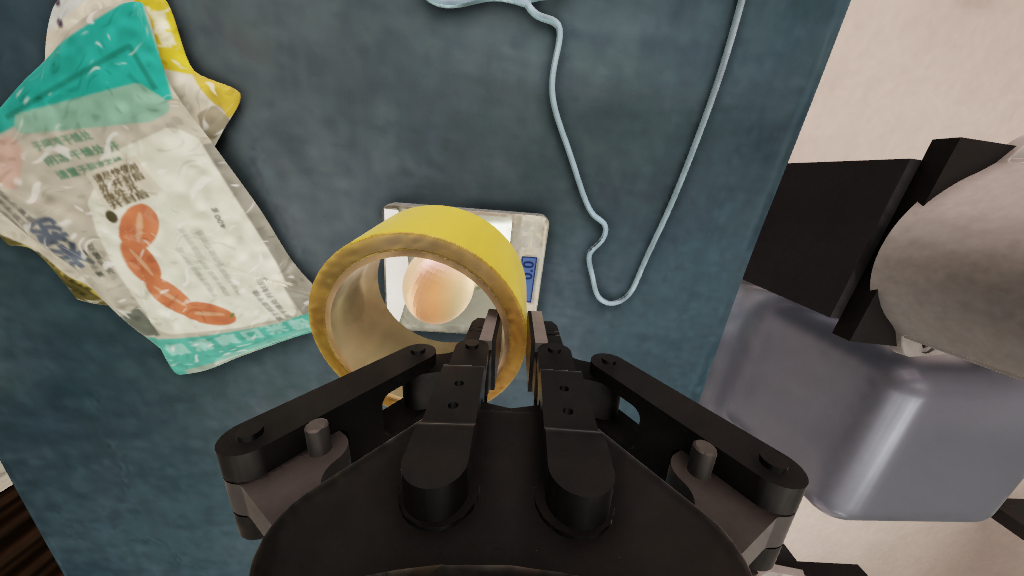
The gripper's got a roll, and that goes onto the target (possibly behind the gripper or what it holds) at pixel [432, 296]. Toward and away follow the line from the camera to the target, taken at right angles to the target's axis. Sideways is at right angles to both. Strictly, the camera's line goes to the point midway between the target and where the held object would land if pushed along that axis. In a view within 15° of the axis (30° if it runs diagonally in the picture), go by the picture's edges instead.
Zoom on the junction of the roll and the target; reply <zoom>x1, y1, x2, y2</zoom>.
<zoom>310, 150, 540, 380</zoom>
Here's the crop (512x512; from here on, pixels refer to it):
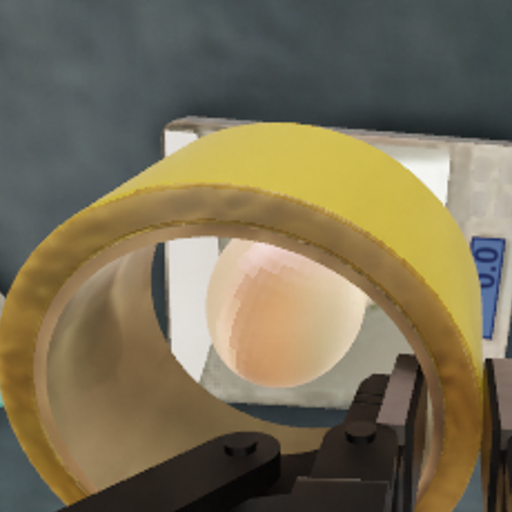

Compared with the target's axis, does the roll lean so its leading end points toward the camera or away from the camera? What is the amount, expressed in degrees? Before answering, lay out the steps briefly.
Leading end at [297, 308]
50 mm back along its center line: [243, 412]
If it were straight, that would be at [255, 388]
The difference has a component of 27.3 px away from the camera
At about 4.19 px/mm, that's 27.3 / 4.19 = 6.5 mm
Its rear end leans asin(6.5 / 50) = 7° that way, so its leading end points toward the camera
So: 7 deg toward

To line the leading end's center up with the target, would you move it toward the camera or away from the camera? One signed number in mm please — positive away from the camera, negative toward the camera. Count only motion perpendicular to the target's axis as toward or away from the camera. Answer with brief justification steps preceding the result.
Leading end at [297, 308], target at [273, 325]
Gap along the axis ≈ 8.2 mm
Pushed straight on, it lands at [302, 298]
Its miss has a component of 37.4 px toward the camera
Scale that way ≈ 3.2 px/mm
Offset = 37.4 / 3.2 = 11.7 mm
So: 11.7
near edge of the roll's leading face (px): [384, 151]
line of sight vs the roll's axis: 30 deg
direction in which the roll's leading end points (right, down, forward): [0.04, -0.44, 0.90]
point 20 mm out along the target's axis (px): [257, 352]
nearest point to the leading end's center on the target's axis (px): [267, 336]
